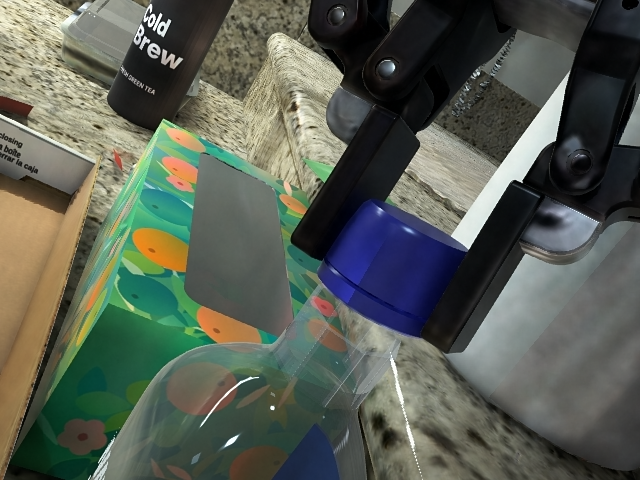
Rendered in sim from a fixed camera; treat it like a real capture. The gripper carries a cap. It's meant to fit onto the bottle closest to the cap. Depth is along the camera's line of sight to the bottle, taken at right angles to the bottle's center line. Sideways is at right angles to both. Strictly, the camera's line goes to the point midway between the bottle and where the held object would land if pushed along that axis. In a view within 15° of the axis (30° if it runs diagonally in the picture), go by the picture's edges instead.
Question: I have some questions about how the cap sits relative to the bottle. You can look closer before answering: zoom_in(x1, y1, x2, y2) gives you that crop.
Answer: zoom_in(240, 230, 490, 480)
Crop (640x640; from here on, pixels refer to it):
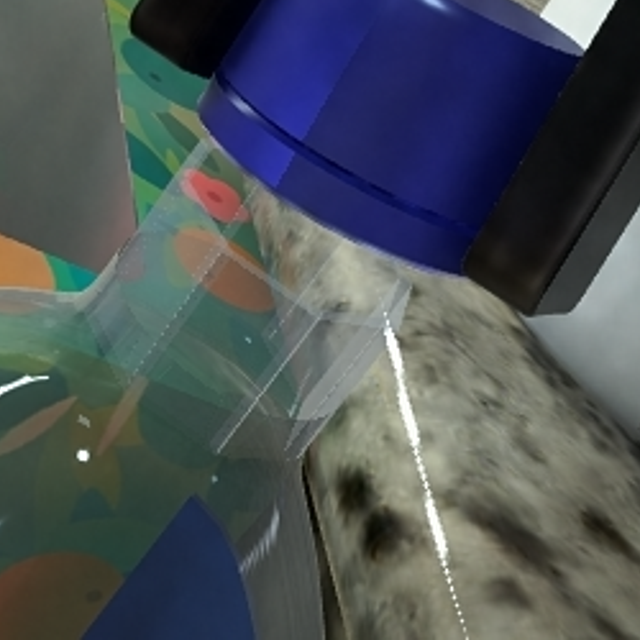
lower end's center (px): (346, 191)
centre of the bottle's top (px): (297, 231)

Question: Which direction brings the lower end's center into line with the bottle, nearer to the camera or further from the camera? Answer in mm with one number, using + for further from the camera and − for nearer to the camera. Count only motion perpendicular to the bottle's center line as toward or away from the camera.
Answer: -2

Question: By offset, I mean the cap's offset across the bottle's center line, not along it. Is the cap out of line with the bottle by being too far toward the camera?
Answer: No
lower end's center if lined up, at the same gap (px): (329, 188)

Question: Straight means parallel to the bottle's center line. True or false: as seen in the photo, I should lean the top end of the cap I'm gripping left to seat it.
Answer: False

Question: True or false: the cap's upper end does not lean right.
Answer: true

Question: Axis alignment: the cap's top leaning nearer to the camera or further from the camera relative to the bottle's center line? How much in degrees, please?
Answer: 9° further

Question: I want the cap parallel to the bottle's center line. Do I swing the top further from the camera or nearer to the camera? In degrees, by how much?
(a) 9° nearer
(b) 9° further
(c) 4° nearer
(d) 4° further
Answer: a
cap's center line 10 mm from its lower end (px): (397, 97)

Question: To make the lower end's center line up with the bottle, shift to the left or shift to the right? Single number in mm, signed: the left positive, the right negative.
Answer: 1

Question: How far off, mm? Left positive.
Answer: -1 mm
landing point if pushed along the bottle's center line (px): (314, 233)
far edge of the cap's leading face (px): (371, 161)
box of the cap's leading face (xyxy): [191, 104, 500, 288]
